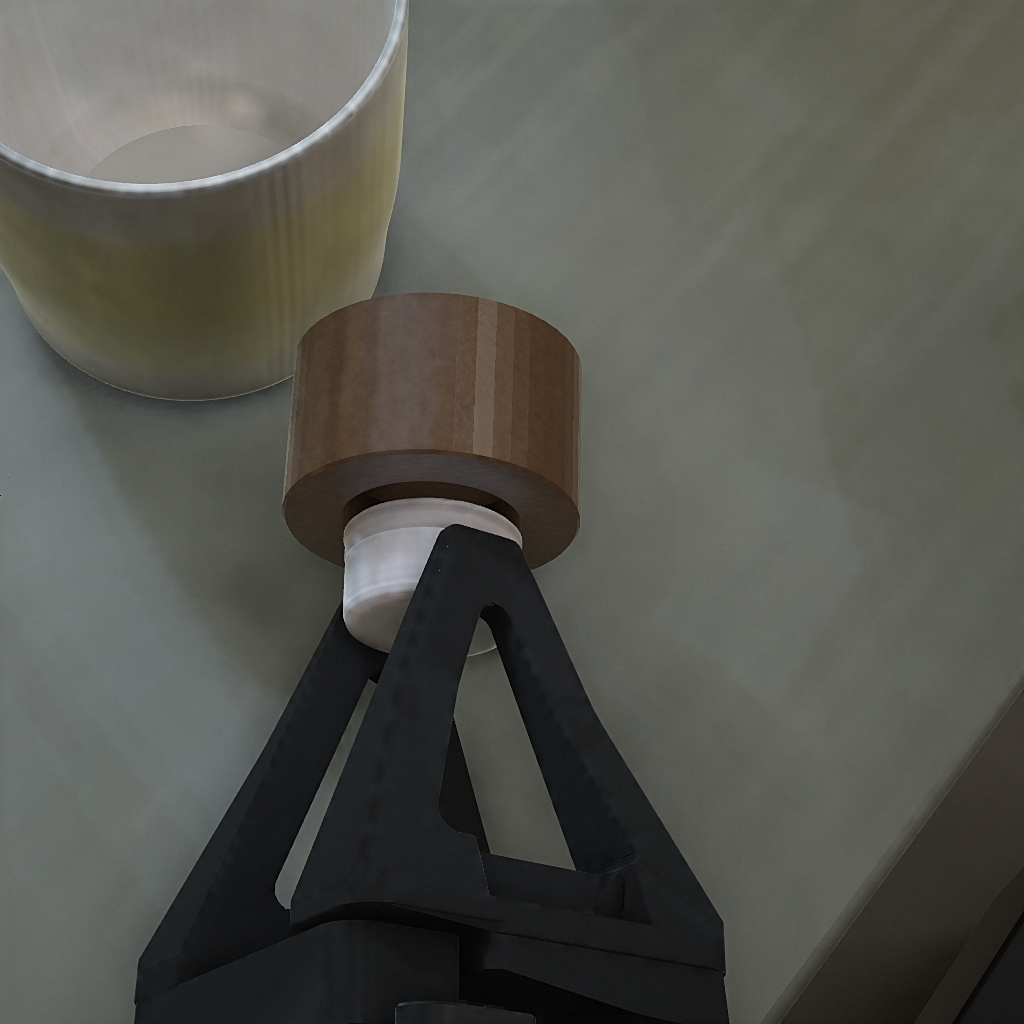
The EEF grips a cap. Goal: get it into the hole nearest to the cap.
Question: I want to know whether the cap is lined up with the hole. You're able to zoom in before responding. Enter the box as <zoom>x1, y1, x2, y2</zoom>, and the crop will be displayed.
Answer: <zoom>210, 270, 600, 660</zoom>
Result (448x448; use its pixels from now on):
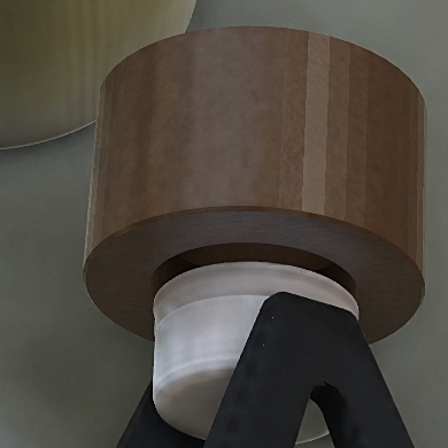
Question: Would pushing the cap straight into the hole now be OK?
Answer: Not yet. Move the cap 1 mm left. Then slide it straight in.
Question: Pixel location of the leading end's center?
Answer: (256, 307)
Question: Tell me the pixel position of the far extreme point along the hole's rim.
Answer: (251, 335)
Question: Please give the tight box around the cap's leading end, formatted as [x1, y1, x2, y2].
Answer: [153, 260, 358, 350]
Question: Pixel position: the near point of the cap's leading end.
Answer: (258, 260)
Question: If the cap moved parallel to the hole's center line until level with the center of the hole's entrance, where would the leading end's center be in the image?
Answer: (257, 290)
